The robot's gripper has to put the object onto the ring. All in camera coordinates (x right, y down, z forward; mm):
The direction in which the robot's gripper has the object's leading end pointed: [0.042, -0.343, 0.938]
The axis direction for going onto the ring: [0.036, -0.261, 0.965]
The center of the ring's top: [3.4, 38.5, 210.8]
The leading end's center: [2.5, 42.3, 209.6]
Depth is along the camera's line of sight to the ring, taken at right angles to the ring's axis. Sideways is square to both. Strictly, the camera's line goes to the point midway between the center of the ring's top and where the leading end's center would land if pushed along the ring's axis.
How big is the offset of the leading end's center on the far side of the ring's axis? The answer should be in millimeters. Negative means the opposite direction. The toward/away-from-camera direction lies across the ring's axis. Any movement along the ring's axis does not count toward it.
3.4
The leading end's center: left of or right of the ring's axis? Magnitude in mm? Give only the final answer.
left, 0.6 mm
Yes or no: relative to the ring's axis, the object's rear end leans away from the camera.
yes
